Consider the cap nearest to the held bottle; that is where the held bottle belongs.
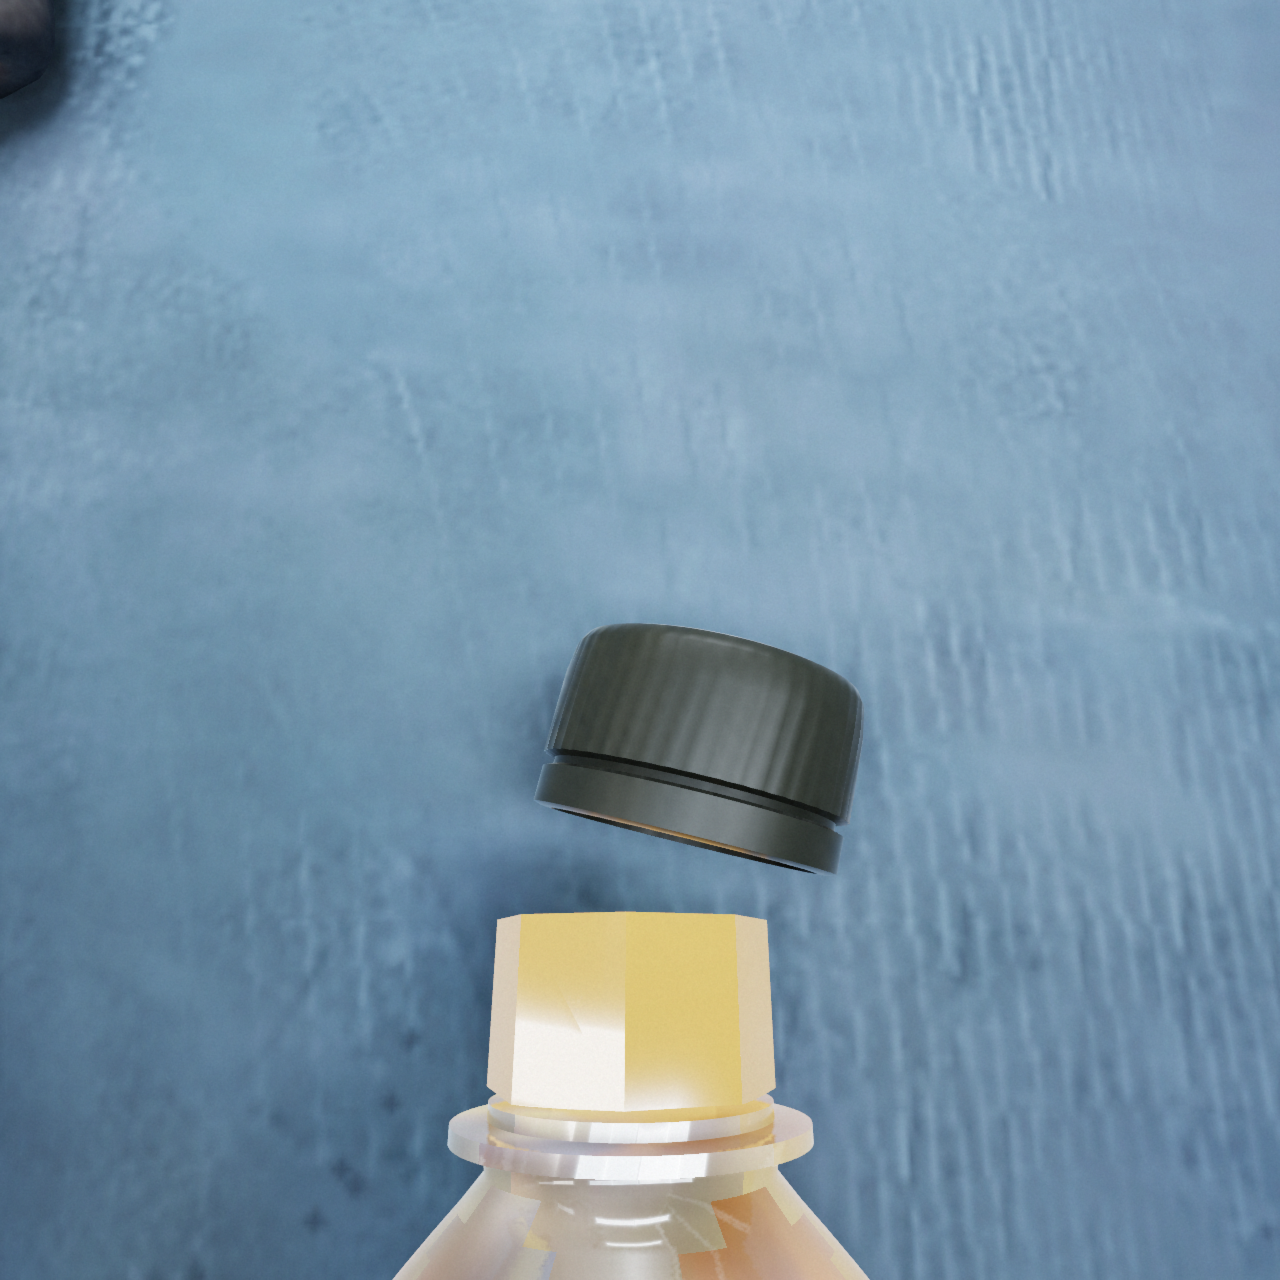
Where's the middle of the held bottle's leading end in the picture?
(631, 918)
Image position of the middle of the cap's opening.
(681, 840)
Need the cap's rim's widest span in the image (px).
273 px
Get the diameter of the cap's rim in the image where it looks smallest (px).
7 px
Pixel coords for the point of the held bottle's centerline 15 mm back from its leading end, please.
(631, 1109)
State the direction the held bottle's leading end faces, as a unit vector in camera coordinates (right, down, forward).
[0.00, -0.93, 0.37]
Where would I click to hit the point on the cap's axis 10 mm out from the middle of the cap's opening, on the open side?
(657, 949)
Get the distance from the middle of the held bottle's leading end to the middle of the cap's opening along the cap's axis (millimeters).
7.8 mm
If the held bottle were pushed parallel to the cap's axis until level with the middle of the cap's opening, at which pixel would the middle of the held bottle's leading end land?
(651, 832)
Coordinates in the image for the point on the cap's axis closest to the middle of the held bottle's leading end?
(662, 924)
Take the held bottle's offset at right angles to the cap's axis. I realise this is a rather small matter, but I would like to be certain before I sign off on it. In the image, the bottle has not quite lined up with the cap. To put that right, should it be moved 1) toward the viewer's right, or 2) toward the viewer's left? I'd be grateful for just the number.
1
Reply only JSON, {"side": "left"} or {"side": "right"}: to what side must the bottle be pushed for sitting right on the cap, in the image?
{"side": "right"}
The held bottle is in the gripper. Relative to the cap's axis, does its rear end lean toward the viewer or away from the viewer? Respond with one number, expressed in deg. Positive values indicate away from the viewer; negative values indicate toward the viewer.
-7
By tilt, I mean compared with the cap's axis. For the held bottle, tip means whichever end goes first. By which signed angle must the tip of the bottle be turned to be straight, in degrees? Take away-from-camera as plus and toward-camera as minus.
-7°
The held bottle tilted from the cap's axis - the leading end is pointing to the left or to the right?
Left
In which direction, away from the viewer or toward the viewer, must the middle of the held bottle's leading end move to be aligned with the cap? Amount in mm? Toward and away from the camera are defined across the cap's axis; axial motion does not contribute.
Can't tell exactly from this view: probably between 1.0 mm toward and 13.0 mm away. I'd look again from closer, or from another side.
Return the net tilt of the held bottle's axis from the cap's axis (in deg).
16°
